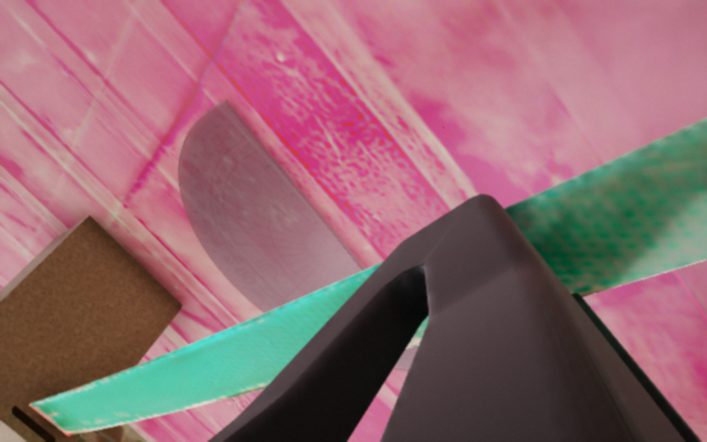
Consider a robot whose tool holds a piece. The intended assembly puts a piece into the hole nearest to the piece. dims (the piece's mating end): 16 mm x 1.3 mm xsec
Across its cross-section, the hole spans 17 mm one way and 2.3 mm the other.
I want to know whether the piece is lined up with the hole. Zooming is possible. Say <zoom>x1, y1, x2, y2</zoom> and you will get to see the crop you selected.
<zoom>0, 292, 150, 442</zoom>
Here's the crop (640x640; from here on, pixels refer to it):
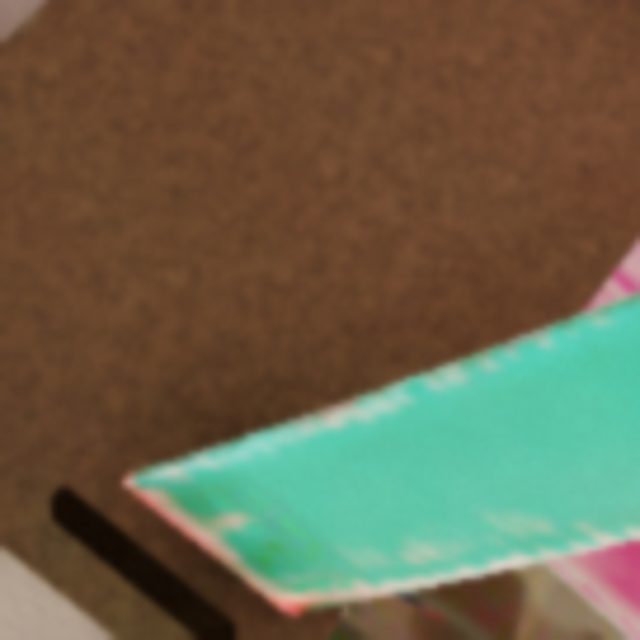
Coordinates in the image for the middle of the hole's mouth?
(145, 572)
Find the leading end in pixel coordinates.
(210, 545)
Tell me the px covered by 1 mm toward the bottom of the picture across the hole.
14.5
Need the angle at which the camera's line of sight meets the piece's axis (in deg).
18°
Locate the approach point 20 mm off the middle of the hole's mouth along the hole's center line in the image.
(248, 555)
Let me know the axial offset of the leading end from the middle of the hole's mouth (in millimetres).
2.5 mm
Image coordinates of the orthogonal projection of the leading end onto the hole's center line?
(157, 570)
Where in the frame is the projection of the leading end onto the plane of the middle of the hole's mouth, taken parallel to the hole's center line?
(197, 547)
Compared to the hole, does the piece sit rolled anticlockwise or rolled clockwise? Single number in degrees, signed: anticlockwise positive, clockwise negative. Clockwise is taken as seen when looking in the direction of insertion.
0
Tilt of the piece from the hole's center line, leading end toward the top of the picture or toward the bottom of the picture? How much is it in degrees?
down, 4°
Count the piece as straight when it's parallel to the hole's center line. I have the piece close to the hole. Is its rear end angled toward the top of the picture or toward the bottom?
Top
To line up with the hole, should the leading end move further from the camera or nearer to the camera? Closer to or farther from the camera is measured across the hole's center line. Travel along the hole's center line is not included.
nearer
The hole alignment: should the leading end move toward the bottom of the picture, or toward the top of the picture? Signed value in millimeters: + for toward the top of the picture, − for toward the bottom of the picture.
-1.1
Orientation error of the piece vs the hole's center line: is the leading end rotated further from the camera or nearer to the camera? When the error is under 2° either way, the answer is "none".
none
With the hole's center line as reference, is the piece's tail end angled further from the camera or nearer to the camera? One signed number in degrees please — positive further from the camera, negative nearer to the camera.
-1
